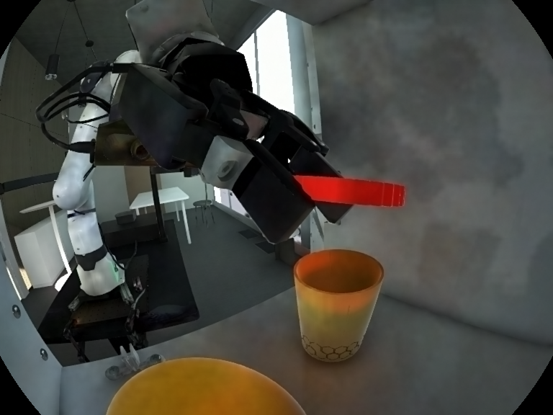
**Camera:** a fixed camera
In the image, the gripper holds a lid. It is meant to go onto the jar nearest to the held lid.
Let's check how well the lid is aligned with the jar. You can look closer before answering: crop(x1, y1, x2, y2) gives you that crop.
crop(220, 100, 470, 350)
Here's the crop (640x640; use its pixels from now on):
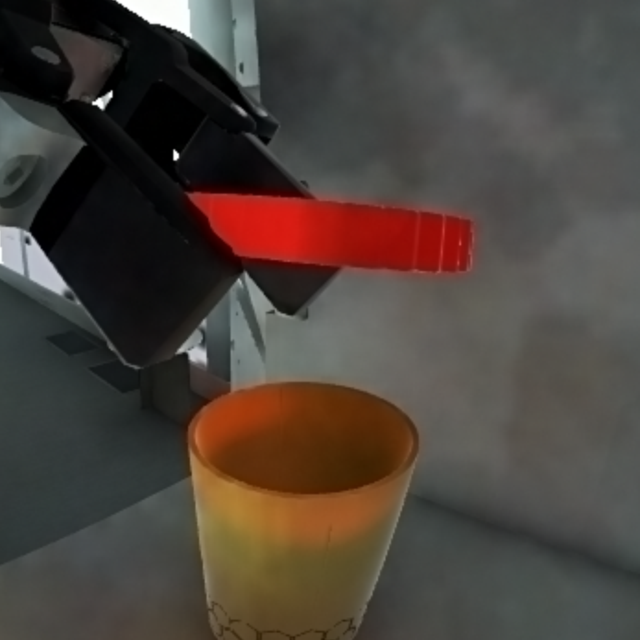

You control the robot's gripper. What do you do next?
Swing the lid's upper end 5 deg left and 8 deg toward the camera, pivoting on its lower end. Shift the lid 1 mm left and 5 mm away from the camera. Then slide it straight on.
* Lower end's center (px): [316, 253]
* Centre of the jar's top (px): [304, 429]
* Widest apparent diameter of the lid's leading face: 307 px
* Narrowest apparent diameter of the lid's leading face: 19 px
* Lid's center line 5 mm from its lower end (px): [319, 222]
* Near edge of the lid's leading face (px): [320, 265]
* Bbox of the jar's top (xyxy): [188, 381, 418, 498]
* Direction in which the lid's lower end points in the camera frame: [-0.06, 0.99, 0.12]
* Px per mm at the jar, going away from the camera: 2.5
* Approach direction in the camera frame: [0.06, 0.97, 0.23]
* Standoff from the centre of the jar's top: 35 mm
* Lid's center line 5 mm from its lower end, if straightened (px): [316, 222]
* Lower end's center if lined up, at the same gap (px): [310, 246]
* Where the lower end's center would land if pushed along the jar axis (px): [308, 443]
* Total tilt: 9 deg
